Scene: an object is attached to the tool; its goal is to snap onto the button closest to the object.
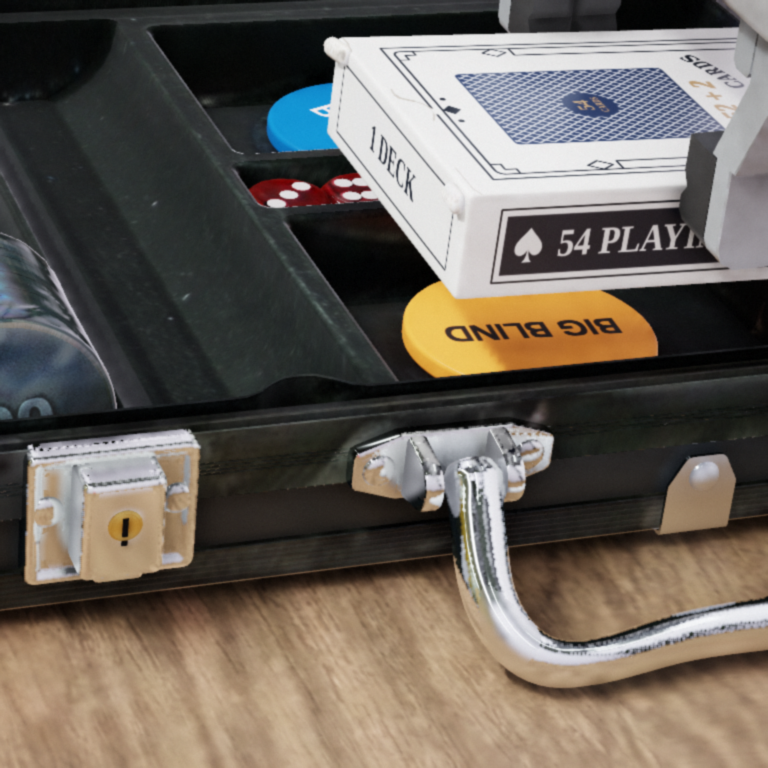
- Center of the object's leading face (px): (622, 200)
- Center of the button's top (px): (531, 327)
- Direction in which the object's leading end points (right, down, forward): [-0.12, 0.86, 0.49]
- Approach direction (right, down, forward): [-0.10, 0.87, 0.48]
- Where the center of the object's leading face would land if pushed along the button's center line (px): (593, 381)
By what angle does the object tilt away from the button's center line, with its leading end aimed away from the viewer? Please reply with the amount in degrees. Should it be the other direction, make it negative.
0
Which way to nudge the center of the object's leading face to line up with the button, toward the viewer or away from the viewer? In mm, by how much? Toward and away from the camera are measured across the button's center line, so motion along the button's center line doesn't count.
Away, 17 mm
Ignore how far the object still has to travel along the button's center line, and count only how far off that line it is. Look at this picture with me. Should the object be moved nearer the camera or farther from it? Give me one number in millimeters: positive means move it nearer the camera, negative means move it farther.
-17 mm
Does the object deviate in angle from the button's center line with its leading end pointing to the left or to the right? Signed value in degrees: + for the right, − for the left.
-1
